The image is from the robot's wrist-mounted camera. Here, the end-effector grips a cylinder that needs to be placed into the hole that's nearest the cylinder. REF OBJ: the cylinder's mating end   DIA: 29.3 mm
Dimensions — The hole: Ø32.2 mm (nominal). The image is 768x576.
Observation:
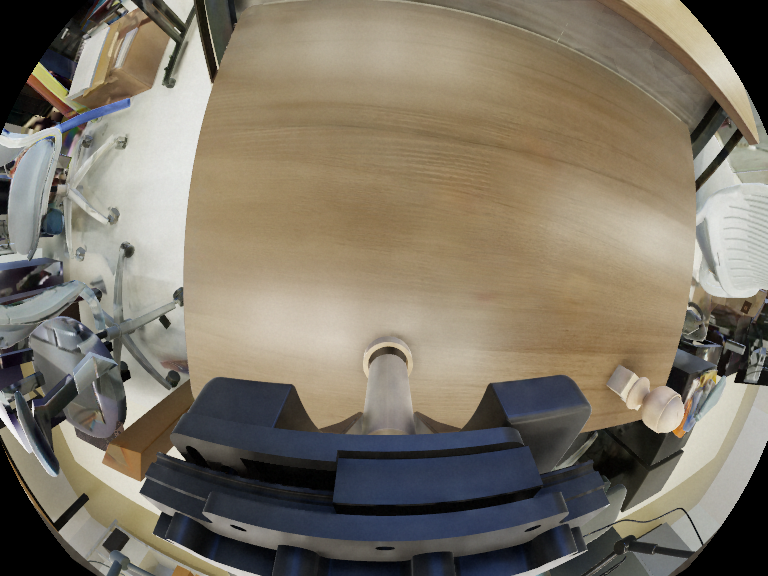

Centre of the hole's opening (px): (387, 365)
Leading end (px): (388, 370)
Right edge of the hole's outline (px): (408, 363)
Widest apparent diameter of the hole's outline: 40 px
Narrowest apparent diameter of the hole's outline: 36 px
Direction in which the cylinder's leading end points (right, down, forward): [0.01, -0.19, 0.98]
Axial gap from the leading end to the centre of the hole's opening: 10 mm
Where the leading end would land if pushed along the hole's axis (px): (387, 365)
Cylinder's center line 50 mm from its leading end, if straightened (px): (390, 404)
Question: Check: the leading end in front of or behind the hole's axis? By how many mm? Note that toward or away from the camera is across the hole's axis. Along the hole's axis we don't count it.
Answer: 0 mm
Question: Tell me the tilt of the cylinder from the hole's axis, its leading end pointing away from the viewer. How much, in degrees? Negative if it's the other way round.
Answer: -2
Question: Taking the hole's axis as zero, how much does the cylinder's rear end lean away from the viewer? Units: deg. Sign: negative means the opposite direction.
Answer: 2
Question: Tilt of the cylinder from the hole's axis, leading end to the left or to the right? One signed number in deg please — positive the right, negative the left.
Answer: 1
